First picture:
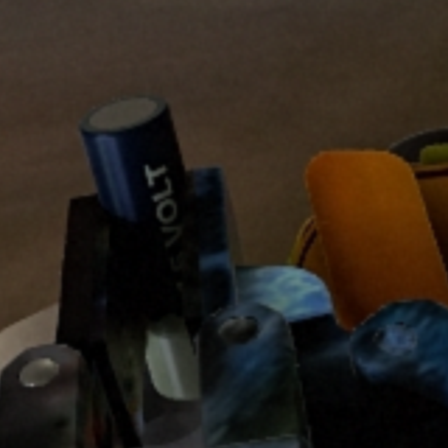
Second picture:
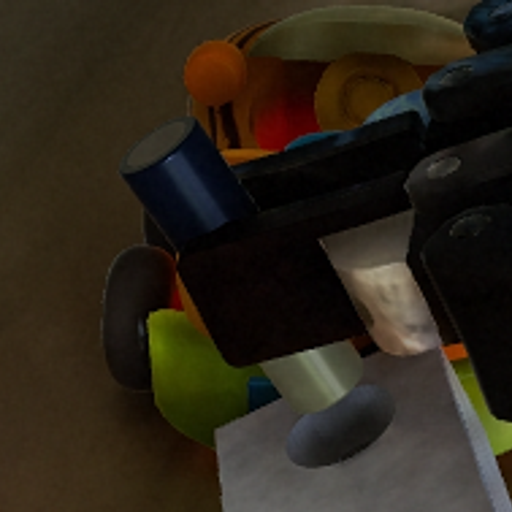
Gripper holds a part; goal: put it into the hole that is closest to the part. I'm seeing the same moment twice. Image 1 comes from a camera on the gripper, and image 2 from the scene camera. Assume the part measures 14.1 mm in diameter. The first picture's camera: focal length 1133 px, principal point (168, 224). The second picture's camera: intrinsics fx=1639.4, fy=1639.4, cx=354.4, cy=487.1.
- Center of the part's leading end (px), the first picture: (196, 380)
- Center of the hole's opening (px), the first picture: (159, 404)
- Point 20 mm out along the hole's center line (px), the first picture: (132, 313)
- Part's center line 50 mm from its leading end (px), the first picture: (123, 115)
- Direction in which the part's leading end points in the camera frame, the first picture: [0.23, 0.86, 0.45]
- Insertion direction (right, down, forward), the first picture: [0.22, 0.82, 0.53]
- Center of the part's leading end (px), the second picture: (331, 390)
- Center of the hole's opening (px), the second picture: (340, 425)
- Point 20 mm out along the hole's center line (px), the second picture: (284, 329)
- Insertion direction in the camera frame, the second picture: [0.43, 0.72, 0.55]
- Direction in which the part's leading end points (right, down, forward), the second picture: [0.50, 0.69, 0.52]
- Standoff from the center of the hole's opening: 2.5 mm
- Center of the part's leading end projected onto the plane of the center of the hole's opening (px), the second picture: (338, 401)
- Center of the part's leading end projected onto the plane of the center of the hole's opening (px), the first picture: (199, 391)

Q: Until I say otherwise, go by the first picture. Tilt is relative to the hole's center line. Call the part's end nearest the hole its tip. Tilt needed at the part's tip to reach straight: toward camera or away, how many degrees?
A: Away, 5°

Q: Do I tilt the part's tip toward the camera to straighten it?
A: No.

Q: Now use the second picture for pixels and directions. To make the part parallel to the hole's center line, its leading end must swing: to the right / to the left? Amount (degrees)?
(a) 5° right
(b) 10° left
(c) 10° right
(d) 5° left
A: d
